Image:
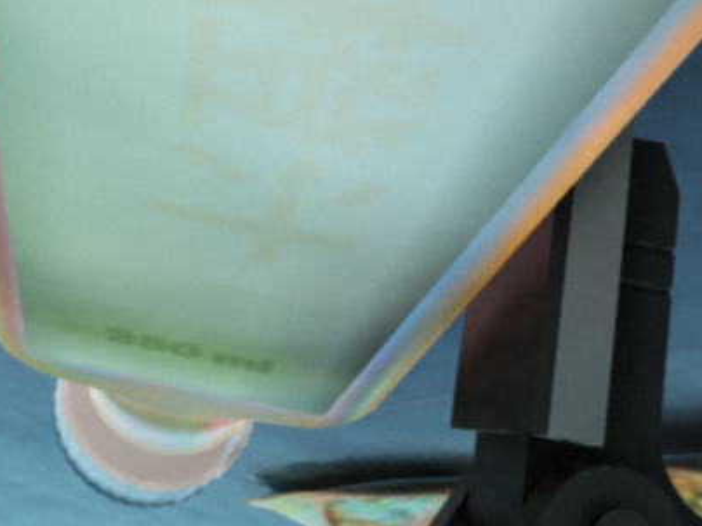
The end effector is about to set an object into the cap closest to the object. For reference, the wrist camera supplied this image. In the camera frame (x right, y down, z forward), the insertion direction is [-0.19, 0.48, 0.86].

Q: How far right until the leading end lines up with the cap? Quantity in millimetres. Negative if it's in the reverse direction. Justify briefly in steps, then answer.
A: Leading end at [173, 368], cap at [159, 390]
Gap along the axis ≈ 13.2 mm
Pushed straight in, it lands at [159, 390]
Its miss has a component of 0.3 px left
Scale that way ≈ 4.88 px/mm
Offset = 0.3 / 4.88 = 0.1 mm
=> 0.1

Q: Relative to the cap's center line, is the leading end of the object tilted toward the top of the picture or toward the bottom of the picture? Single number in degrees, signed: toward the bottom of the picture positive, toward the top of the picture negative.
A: 1

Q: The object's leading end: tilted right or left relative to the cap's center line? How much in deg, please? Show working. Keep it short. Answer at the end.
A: Leading end at [173, 368]
50 mm back along its center line: [206, 241]
If it were straight, that would be at [248, 249]
The difference has a component of 41.2 px left
At about 6.87 px/mm, that's 41.2 / 6.87 = 6.0 mm
Its tail end leans asin(6.0 / 50) = 7° that way, so its leading end points right
=> 7° right

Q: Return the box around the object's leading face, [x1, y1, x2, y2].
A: [85, 289, 260, 455]

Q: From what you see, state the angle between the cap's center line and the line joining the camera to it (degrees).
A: 22

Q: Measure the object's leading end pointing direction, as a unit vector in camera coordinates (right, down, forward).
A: [-0.07, 0.50, 0.86]

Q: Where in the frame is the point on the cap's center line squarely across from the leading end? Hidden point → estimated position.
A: [173, 368]
